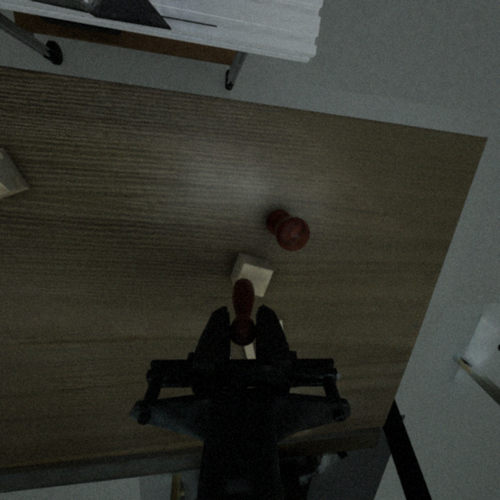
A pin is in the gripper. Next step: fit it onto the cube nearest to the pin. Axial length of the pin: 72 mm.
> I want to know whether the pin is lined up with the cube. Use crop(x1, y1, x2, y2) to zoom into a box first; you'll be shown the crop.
crop(190, 220, 290, 320)
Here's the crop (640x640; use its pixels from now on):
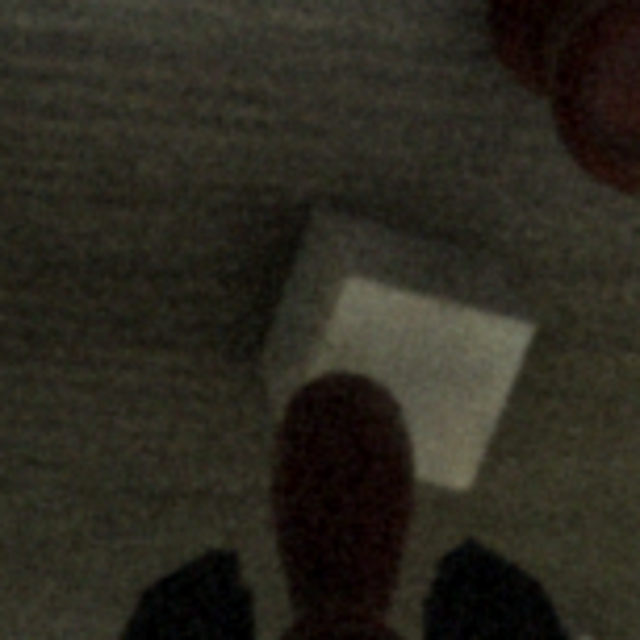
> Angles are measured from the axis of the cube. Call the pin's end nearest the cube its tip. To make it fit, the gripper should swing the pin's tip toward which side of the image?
Left
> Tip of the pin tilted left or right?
Right
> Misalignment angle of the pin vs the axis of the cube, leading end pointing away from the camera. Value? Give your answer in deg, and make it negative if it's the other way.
+3
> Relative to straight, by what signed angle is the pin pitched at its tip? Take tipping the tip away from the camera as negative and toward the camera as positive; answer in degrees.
-3°
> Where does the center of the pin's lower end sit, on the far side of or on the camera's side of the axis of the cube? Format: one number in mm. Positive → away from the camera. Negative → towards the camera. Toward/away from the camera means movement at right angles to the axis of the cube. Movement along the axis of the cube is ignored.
-3.6
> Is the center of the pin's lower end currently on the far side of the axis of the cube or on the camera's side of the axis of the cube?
Camera's side
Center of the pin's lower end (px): (343,424)
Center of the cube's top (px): (410,388)
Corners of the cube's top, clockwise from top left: (346,274), (539,326), (470,496), (280,451)
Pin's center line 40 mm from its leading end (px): (341,584)
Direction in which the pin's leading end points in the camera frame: [-0.02, -0.33, 0.94]
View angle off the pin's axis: 27°
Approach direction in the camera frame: [-0.18, -0.33, 0.93]
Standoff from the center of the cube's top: 9.4 mm
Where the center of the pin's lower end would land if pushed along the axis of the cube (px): (333,394)
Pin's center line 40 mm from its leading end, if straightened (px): (396,583)
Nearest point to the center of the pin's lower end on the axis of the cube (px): (423,418)
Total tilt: 9°
